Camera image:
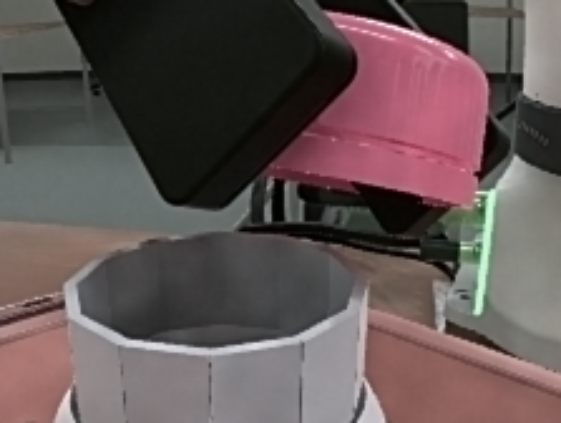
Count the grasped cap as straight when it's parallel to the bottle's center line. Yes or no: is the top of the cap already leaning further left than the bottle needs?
no

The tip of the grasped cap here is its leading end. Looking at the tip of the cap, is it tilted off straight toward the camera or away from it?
Toward

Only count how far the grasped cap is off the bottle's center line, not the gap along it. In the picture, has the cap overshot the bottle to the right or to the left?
It has overshot to the right.

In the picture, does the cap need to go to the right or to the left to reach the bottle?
It needs to go to the left.

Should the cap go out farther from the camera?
No

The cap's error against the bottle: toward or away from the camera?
Away

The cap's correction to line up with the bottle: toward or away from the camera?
Toward
